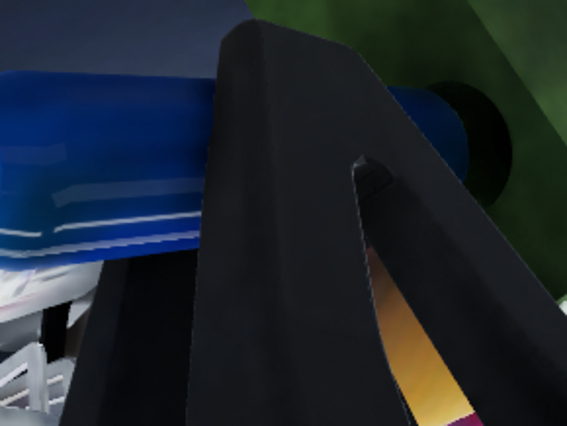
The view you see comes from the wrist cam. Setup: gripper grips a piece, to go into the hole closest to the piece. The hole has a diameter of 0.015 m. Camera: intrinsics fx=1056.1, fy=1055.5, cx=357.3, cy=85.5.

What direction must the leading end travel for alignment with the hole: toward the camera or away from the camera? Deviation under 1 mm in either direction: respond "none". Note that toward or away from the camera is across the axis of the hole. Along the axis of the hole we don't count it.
Toward
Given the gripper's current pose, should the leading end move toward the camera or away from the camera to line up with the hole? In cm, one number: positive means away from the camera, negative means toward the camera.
-0.34
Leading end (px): (420,152)
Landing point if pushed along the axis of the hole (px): (424,151)
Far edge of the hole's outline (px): (394,161)
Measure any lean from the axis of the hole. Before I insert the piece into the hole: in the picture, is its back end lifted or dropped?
Lifted
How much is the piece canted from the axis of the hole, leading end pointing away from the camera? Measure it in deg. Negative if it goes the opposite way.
-0.3
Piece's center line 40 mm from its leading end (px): (135,165)
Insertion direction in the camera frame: [0.60, -0.06, 0.80]
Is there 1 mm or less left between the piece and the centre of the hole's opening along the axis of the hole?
Yes
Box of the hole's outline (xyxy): [393, 80, 512, 218]
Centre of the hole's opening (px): (450,149)
